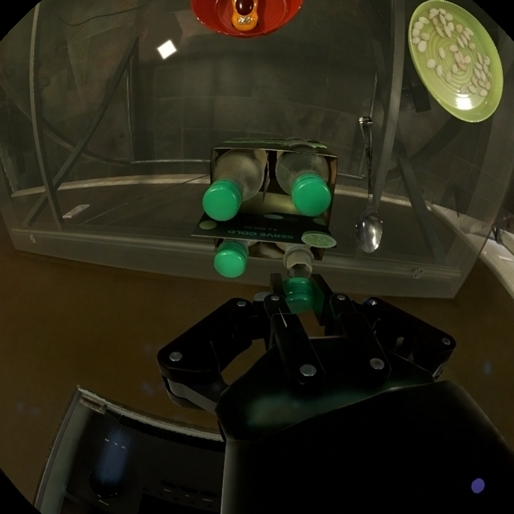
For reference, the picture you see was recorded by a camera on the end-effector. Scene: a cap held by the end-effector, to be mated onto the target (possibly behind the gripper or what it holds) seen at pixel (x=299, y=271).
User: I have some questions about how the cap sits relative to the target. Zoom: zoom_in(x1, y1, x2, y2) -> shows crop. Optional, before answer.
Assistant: zoom_in(250, 220, 350, 320)
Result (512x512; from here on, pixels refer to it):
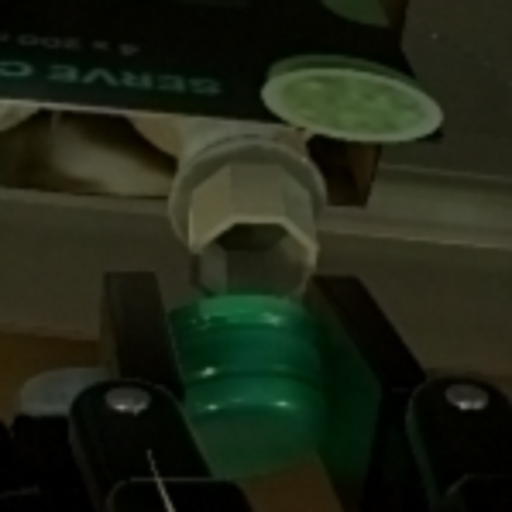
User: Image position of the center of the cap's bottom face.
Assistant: [228, 336]
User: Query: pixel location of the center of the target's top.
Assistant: [253, 265]
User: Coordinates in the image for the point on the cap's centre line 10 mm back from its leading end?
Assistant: [234, 400]
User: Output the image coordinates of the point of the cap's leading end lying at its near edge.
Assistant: [224, 291]
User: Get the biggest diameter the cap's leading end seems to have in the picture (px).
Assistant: 178
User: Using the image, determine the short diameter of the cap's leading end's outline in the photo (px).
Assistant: 84
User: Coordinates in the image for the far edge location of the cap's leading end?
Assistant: [231, 376]
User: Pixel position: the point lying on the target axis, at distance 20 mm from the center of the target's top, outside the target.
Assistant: [261, 356]
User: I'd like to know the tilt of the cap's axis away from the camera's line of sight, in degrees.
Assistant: 62
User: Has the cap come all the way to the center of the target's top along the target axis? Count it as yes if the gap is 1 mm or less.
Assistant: no
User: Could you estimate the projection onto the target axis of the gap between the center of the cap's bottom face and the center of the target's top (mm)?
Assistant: 15.7
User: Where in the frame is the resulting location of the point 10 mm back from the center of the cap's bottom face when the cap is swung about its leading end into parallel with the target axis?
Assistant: [231, 386]
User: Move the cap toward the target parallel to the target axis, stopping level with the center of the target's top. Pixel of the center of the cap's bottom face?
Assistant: [224, 266]
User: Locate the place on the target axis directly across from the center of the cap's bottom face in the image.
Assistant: [259, 335]
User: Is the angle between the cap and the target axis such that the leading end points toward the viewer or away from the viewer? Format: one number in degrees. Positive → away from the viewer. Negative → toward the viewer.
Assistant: -19
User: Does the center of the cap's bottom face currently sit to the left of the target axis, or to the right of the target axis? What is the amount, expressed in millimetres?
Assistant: 4.4 mm left
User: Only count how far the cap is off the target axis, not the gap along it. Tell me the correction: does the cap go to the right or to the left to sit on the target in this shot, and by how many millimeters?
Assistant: To the right, 4.4 millimeters
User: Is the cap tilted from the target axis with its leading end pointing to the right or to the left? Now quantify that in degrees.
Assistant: 2° left
